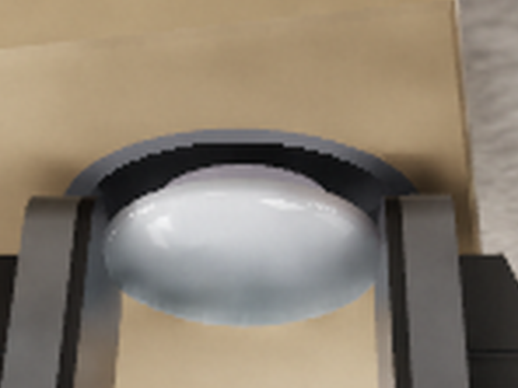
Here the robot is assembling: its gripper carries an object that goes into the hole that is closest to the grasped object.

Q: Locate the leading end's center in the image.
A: (244, 212)
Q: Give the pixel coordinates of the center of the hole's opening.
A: (243, 223)
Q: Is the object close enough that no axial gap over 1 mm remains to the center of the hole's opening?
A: yes
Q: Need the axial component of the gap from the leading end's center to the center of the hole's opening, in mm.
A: 0
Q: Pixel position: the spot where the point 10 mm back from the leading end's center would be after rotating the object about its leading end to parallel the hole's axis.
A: (242, 298)
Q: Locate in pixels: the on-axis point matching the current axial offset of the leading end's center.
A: (243, 227)
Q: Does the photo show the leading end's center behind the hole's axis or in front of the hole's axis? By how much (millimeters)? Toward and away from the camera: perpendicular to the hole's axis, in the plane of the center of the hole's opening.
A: 3 mm in front
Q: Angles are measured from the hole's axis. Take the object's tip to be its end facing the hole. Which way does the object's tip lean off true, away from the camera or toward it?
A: Away
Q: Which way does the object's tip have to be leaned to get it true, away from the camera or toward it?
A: Toward
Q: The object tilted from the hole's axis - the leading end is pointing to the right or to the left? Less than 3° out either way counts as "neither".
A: neither
